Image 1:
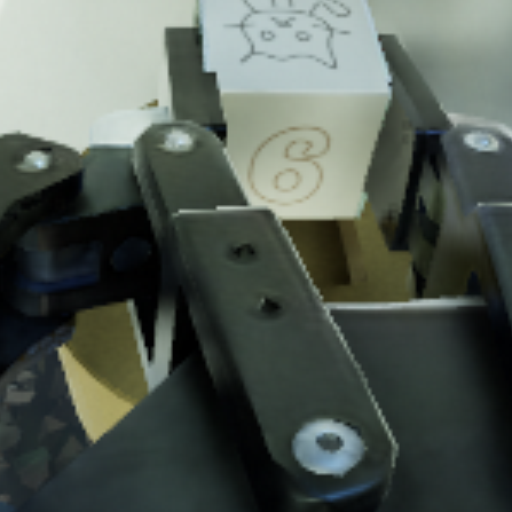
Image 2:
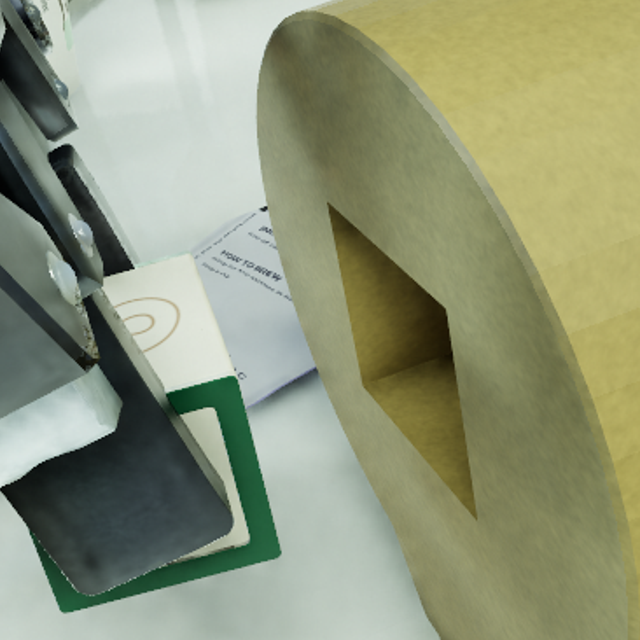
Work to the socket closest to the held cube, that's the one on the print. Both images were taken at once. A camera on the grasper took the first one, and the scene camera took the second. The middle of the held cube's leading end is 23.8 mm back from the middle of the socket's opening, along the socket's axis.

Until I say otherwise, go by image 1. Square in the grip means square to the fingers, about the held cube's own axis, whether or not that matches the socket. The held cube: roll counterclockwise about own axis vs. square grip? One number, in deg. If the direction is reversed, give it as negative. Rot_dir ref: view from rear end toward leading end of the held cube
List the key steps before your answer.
Across its leading end, its midline runs from (188, 157) to (347, 159)
Square in the fingers, that would run from (188, 159) to (347, 158)
So it's rolled about 1° clockwise
So: -1
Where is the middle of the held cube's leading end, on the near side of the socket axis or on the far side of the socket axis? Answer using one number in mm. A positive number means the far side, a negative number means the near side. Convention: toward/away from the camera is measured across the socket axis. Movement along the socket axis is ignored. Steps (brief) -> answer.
Image 1: leading end at (268, 159), socket at (272, 226)
Image 2: leading end at (234, 395), socket at (398, 353)
Let g be the gap along the axis, d the offset away from image 1's camera, and s the offset to the right in image 1
s ≈ -0.6 mm
In image 1 it looks 12.6 mm out along the axis: 0.64 g + 0.77 d = 12.6
In image 2 it looks 21.8 mm out along the axis: 0.95 g + 0.21 d + 0.21 s = 21.8
Solving: g = 23.8 mm, d = -3.5 mm
So: -3.5
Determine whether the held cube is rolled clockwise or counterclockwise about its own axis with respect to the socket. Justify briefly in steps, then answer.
Across its leading end, its midline runs from (188, 157) to (347, 159)
Matched to the socket, that would run from (188, 159) to (347, 157)
So it's rolled about 2° clockwise
So: clockwise
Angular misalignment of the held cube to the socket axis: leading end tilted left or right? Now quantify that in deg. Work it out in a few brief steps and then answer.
Leading end at (268, 159)
20 mm back along its center line: (283, 76)
If it were straight, that would be at (266, 77)
The difference has a component of 16.5 px right
At about 5.82 px/mm, that's 16.5 / 5.82 = 2.8 mm
Its rear end leans asin(2.8 / 20) = 8° that way, so its leading end points left
So: 8 degrees left
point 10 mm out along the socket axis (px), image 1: (272, 194)
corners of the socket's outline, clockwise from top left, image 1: (185, 176), (339, 159), (368, 282), (195, 301)
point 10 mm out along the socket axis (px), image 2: (331, 377)
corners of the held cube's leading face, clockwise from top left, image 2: (190, 248), (237, 373), (283, 557), (233, 412)
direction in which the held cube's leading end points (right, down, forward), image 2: [0.96, -0.27, -0.05]
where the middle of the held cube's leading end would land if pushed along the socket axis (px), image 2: (398, 335)
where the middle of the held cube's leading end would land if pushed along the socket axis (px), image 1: (270, 240)
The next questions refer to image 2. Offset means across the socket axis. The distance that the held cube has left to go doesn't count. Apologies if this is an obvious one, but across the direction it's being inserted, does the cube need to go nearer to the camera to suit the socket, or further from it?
further
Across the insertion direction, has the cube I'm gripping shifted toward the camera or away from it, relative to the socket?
It has shifted toward the camera.
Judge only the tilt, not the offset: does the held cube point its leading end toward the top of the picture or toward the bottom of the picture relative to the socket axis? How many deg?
5 degrees down
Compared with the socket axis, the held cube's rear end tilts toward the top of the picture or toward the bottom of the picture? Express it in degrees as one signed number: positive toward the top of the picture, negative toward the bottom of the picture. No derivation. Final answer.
5
